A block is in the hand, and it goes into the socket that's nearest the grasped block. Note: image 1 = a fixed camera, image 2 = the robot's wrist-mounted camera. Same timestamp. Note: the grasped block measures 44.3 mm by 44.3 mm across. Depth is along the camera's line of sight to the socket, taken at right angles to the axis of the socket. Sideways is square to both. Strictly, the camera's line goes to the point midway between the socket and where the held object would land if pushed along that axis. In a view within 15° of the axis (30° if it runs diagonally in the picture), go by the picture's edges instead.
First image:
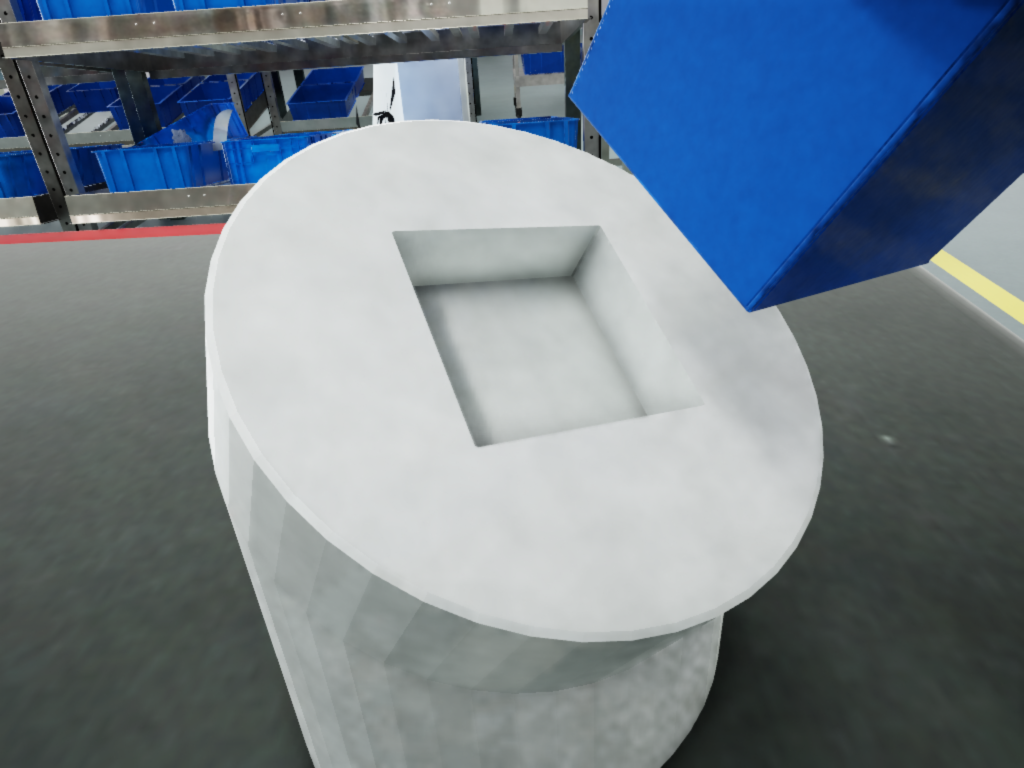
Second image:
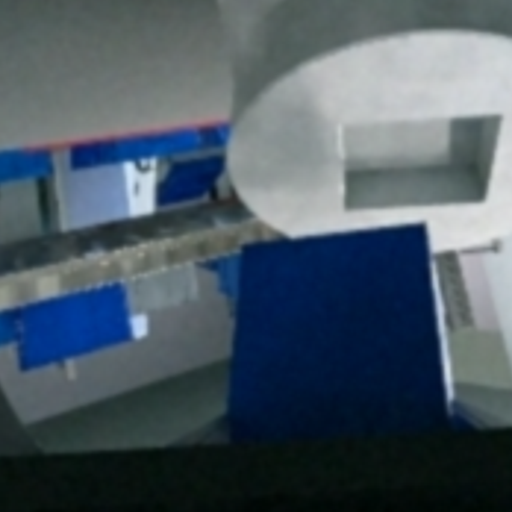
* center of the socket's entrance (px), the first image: (548, 318)
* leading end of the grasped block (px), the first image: (751, 182)
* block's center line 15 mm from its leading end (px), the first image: (814, 95)
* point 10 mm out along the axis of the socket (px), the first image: (569, 279)
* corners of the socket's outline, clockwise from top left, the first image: (391, 231), (600, 225), (705, 405), (475, 447)
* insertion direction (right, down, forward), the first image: [-0.31, 0.57, 0.76]
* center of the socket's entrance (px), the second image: (417, 166)
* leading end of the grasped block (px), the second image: (348, 273)
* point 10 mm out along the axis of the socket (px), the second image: (421, 196)
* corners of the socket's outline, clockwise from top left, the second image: (338, 124), (502, 114), (485, 202), (345, 210)
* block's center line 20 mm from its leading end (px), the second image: (351, 355)
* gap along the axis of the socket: 32.9 mm
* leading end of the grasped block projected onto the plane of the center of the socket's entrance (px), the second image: (344, 165)
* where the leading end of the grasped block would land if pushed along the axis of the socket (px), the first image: (652, 319)
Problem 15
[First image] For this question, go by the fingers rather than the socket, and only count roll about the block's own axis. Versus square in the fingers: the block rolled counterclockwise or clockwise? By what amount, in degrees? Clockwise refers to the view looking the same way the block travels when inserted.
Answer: 10° counterclockwise
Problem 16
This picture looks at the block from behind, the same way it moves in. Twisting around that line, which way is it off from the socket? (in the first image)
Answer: Counterclockwise.
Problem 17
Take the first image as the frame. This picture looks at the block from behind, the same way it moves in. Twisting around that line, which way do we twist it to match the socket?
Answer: Clockwise.
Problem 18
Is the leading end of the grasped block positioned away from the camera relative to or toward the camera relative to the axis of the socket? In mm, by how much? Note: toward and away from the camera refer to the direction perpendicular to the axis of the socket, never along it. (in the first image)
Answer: 14.9 mm away
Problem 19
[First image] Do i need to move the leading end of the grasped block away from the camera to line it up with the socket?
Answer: no
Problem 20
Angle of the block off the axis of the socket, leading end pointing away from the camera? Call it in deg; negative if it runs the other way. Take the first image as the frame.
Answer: -1
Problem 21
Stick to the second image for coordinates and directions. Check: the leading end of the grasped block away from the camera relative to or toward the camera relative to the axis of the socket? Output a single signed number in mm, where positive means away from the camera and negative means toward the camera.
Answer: -3.8
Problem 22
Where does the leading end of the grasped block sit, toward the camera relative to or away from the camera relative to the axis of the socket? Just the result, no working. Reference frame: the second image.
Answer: toward
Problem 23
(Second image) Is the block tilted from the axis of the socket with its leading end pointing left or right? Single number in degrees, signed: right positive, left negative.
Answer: +1
